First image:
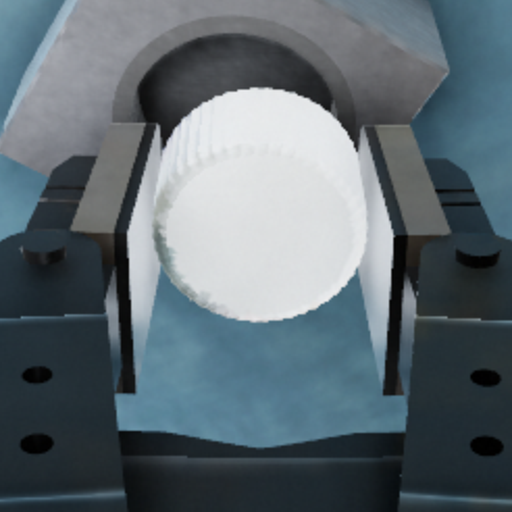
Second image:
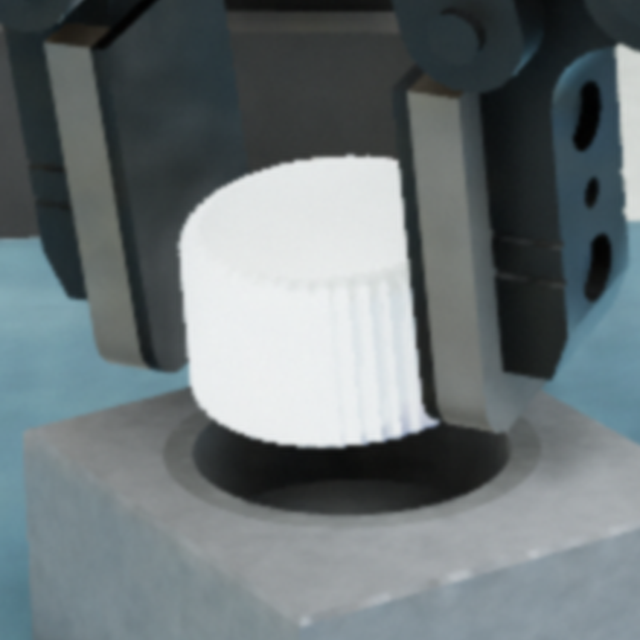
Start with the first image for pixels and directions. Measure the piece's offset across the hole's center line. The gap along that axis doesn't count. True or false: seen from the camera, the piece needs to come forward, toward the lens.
True
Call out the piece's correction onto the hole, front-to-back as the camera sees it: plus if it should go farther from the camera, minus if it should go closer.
-6.2 mm
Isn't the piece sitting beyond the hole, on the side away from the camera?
Yes
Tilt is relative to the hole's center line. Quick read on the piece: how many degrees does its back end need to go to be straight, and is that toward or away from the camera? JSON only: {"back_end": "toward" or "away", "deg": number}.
{"back_end": "away", "deg": 7}
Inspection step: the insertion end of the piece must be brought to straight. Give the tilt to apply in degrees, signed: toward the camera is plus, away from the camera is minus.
7°
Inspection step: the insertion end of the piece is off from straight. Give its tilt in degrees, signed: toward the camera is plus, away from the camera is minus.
-7°
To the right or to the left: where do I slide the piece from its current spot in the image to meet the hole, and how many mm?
To the left, 4.2 mm
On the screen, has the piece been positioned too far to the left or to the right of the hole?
It has been positioned too far to the right.
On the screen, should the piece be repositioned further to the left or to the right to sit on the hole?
It should be repositioned further to the left.
